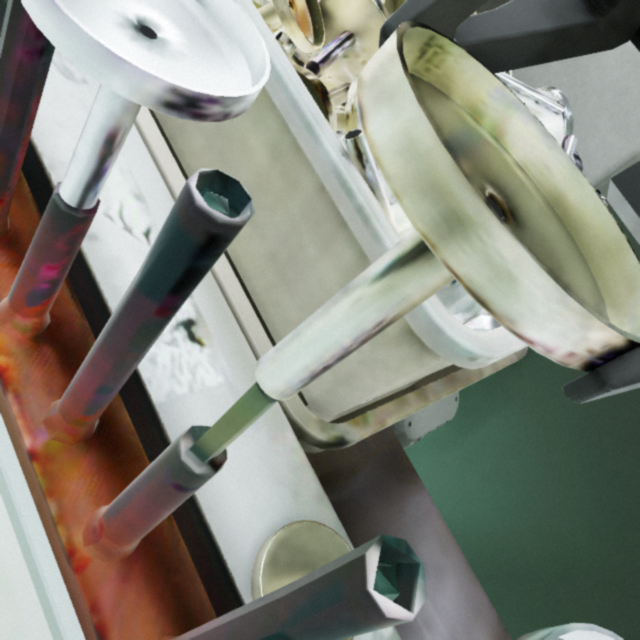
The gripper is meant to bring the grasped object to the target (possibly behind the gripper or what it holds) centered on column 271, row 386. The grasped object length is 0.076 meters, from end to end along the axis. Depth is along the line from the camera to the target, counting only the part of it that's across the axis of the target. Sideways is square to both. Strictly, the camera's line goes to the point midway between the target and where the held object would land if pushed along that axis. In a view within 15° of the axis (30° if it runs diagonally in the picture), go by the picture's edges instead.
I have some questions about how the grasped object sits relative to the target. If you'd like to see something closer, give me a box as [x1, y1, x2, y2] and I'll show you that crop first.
[200, 290, 360, 450]
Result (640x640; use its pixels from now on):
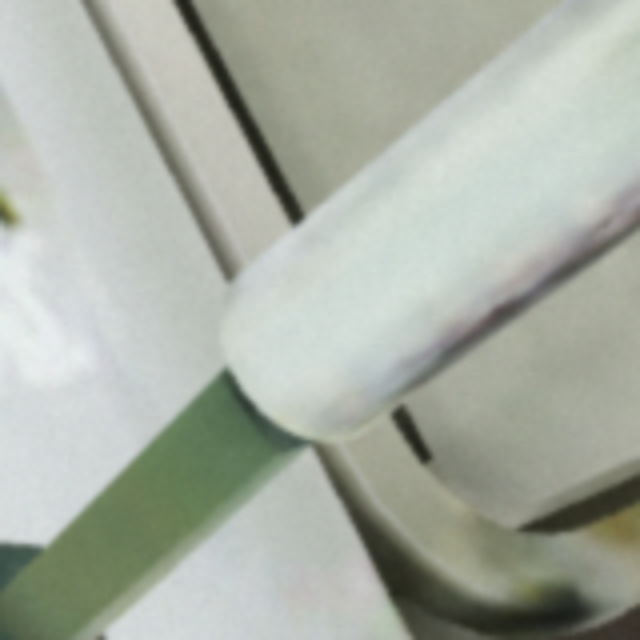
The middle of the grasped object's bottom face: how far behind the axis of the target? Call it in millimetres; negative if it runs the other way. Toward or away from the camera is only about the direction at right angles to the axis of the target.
-2
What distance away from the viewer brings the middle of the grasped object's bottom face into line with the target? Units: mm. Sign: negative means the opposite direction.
2
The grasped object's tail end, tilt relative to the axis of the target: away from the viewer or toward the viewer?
Away
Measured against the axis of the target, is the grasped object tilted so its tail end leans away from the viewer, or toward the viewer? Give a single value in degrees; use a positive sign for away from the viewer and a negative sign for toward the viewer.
4
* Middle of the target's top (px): [287, 387]
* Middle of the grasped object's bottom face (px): [303, 350]
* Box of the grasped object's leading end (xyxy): [219, 262, 384, 442]
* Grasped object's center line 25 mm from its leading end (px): [563, 148]
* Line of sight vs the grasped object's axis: 46 deg
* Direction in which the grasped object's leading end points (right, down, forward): [-0.62, 0.51, 0.60]
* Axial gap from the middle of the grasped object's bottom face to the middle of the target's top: 6 mm
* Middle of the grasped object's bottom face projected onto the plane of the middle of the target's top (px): [253, 393]
